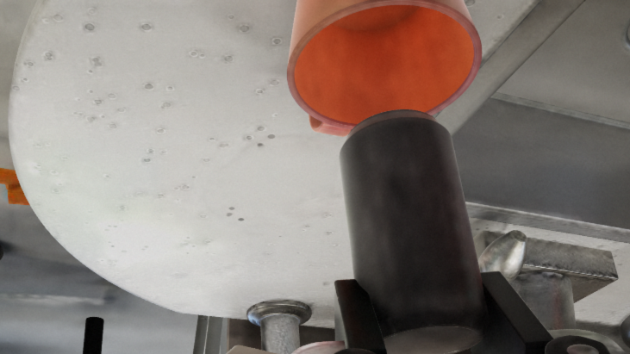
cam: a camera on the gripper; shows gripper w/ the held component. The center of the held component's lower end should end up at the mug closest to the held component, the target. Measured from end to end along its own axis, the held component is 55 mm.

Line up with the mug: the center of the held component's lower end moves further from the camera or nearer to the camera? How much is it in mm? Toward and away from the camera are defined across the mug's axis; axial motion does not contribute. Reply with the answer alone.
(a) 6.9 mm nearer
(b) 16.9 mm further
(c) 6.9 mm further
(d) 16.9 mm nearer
b
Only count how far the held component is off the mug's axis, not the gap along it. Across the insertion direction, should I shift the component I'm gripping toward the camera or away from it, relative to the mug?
I should shift it away from the camera.
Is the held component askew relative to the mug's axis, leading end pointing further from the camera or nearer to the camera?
nearer
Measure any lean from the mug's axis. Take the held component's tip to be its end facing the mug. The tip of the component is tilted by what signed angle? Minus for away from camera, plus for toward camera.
+2°
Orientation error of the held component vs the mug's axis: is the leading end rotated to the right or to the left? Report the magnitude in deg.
2 degrees left
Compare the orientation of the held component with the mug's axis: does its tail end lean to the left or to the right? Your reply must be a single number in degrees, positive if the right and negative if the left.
2
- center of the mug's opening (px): [383, 73]
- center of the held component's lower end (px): [392, 137]
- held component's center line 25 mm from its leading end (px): [407, 224]
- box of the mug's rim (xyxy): [294, 5, 474, 127]
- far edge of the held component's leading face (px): [395, 163]
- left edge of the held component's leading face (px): [343, 146]
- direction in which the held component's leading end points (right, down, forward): [-0.06, -0.90, 0.44]
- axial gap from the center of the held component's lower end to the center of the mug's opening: 35.2 mm
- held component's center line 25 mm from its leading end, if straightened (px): [404, 223]
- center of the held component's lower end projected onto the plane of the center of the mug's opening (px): [378, 33]
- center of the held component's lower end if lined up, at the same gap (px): [396, 173]
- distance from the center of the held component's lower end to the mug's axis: 16.9 mm
